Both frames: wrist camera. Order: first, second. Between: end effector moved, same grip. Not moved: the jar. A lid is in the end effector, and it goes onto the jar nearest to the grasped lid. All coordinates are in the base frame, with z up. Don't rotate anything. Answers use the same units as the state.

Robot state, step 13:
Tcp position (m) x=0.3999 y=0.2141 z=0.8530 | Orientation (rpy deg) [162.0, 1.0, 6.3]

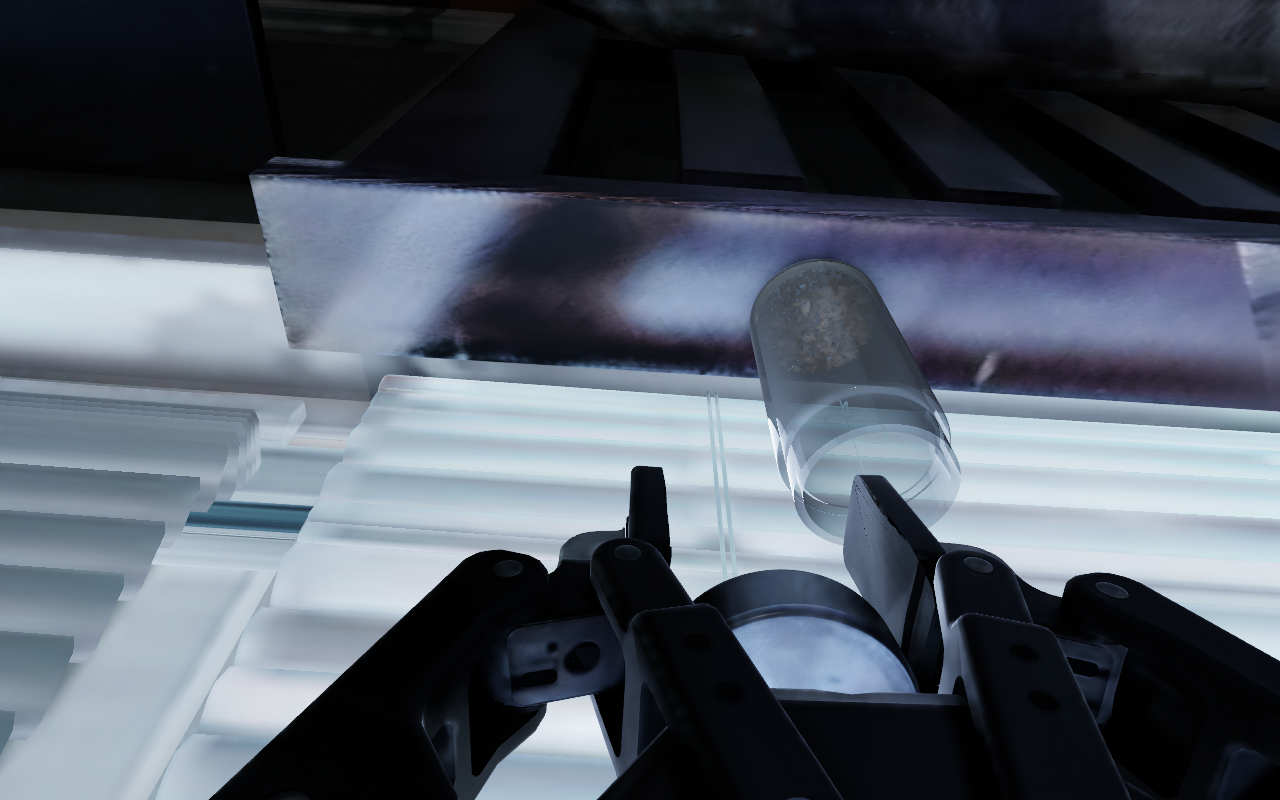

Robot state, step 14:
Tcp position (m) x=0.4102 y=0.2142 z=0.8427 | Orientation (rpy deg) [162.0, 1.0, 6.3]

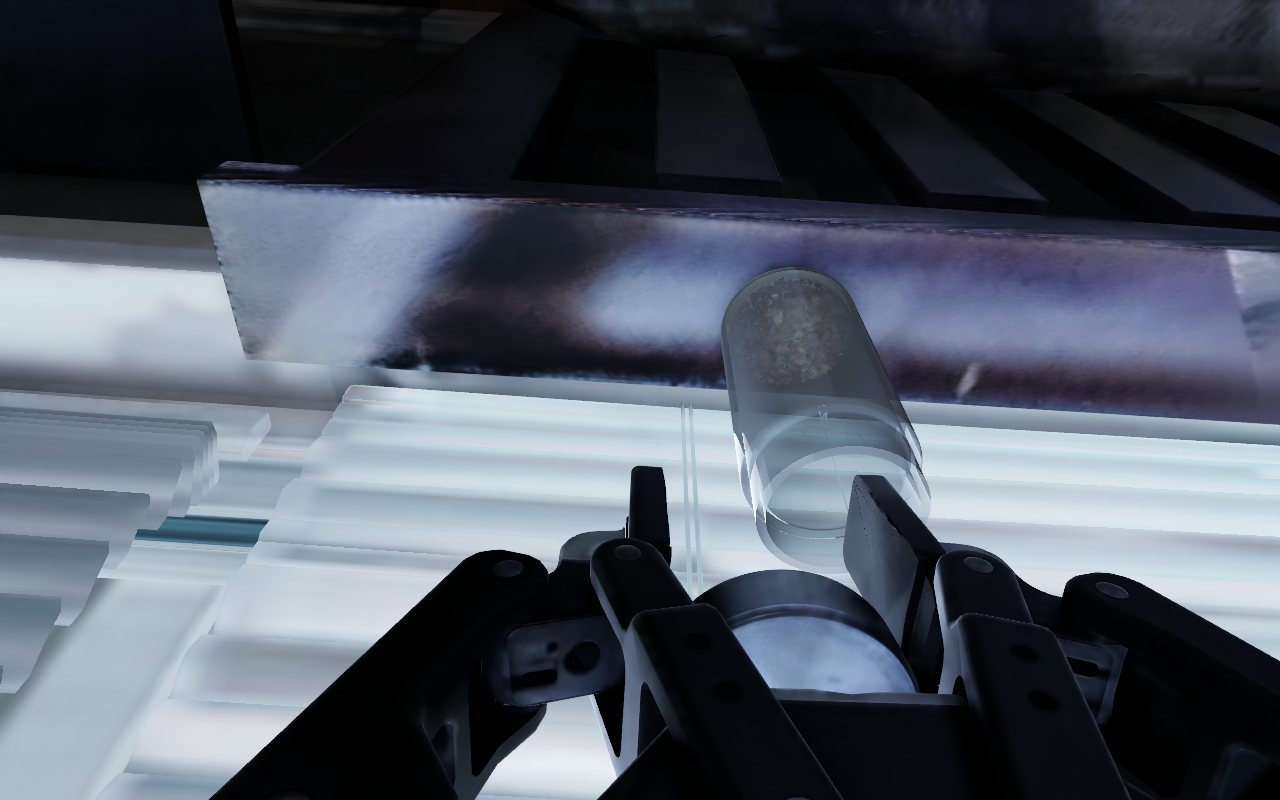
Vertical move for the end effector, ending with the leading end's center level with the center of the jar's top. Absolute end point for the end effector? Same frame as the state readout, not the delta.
x=0.4102 y=0.2142 z=0.8027
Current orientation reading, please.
[162.0, 1.0, 6.3]
